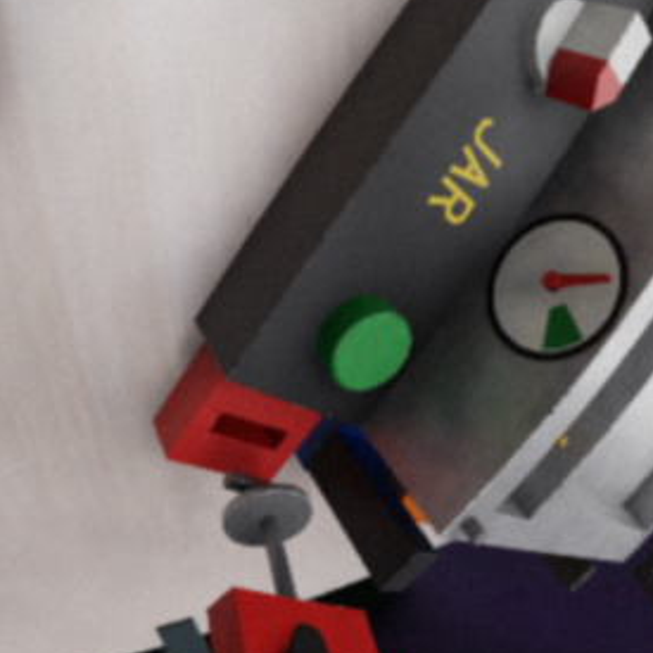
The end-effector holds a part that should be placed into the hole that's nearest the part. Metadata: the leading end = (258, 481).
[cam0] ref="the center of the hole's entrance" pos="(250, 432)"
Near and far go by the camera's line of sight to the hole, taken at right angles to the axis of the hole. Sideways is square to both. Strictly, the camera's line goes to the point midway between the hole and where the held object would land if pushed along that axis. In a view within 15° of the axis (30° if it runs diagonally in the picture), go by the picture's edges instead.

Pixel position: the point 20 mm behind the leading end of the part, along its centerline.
(271, 534)

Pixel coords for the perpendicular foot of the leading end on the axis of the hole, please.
(267, 464)

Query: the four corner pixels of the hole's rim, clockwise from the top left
(222, 412), (289, 433), (275, 451), (209, 431)

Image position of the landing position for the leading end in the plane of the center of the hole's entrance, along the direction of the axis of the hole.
(242, 449)

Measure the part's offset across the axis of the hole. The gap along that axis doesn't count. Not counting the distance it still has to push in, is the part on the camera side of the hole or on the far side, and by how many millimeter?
On the far side, 5.0 mm.

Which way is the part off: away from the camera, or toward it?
away

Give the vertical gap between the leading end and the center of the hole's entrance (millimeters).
14.7

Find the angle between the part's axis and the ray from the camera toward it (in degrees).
50

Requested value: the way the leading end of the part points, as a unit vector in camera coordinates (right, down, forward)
[-0.14, -0.62, 0.77]

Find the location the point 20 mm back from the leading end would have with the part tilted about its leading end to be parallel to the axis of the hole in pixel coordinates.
(284, 531)

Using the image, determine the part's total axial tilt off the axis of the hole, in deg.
10
